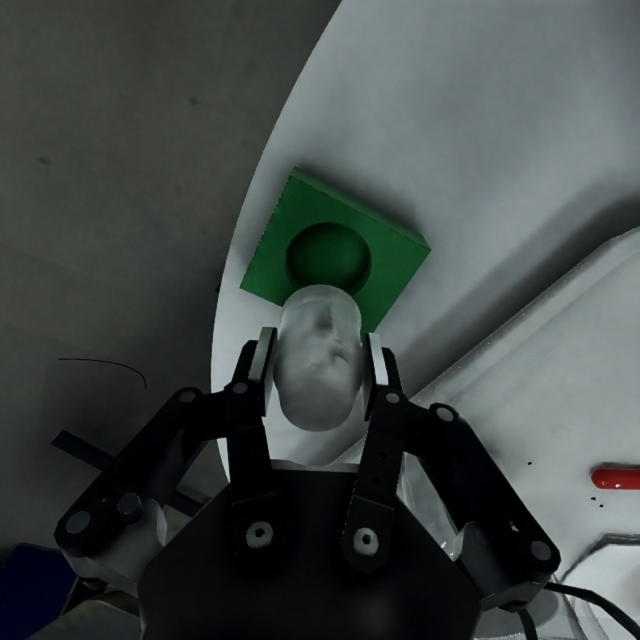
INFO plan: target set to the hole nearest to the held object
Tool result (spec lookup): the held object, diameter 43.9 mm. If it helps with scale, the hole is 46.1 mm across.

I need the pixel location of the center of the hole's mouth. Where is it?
(327, 265)
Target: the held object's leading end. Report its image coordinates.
(320, 320)
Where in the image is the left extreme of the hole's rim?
(284, 264)
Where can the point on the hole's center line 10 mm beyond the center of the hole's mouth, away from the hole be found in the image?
(327, 273)
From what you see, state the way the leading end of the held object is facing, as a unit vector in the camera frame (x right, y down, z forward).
[0.03, -0.48, 0.88]
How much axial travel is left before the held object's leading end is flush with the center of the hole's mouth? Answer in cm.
0.9 cm
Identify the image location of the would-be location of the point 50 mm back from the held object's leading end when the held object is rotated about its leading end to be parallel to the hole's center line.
(318, 380)
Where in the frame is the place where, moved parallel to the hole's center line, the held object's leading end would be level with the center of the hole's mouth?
(320, 312)
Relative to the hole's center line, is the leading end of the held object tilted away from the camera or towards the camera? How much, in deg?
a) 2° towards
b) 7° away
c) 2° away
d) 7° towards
c
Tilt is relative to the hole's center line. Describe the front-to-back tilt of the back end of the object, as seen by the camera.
Leaning toward the camera
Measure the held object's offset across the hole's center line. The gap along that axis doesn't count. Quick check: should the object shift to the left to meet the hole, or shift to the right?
It should shift to the right.
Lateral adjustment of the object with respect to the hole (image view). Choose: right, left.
Right
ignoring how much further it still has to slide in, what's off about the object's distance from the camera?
it's too far
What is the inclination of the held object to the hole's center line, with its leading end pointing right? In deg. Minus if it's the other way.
1
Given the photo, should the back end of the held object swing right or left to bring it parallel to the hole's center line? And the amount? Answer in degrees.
Right, 1°
